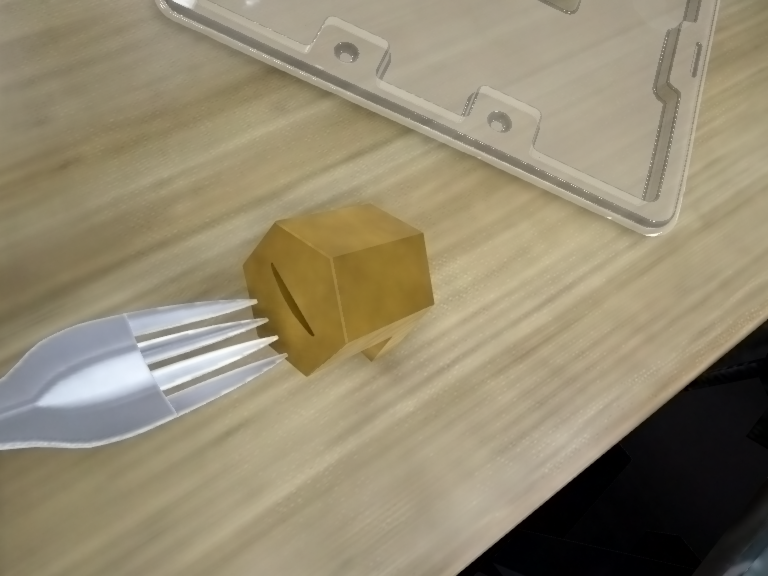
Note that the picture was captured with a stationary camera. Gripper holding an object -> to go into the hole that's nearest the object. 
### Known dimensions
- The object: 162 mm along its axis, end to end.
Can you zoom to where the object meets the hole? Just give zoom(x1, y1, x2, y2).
zoom(0, 146, 430, 576)
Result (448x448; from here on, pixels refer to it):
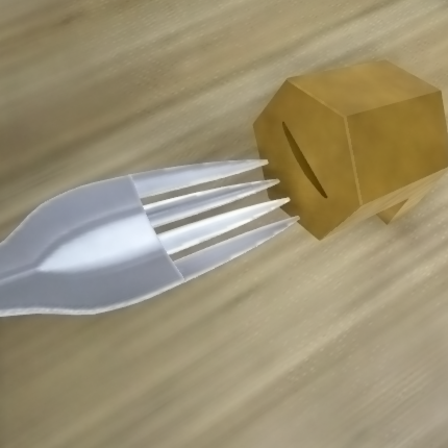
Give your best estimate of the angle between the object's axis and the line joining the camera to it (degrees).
52
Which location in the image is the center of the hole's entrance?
[302, 161]
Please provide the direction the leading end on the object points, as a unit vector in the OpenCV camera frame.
[0.61, -0.19, 0.77]
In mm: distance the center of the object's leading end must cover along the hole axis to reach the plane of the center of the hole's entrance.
3.8 mm
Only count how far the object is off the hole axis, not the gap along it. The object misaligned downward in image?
Yes
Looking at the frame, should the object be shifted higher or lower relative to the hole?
Higher
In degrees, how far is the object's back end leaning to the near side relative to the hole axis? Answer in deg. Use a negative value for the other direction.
+3
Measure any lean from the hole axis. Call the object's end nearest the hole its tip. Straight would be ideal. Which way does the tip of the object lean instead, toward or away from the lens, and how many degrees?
Away from the lens, 3°
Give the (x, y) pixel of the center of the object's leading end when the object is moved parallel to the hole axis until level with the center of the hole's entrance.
[295, 185]
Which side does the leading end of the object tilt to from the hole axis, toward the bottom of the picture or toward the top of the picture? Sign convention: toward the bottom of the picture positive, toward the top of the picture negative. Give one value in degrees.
+2
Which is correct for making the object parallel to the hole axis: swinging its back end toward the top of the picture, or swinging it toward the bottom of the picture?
down
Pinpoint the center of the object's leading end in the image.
[284, 189]
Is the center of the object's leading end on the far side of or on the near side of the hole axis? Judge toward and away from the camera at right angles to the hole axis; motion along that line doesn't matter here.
far side
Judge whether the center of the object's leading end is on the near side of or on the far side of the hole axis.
far side
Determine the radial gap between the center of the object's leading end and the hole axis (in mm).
8.0
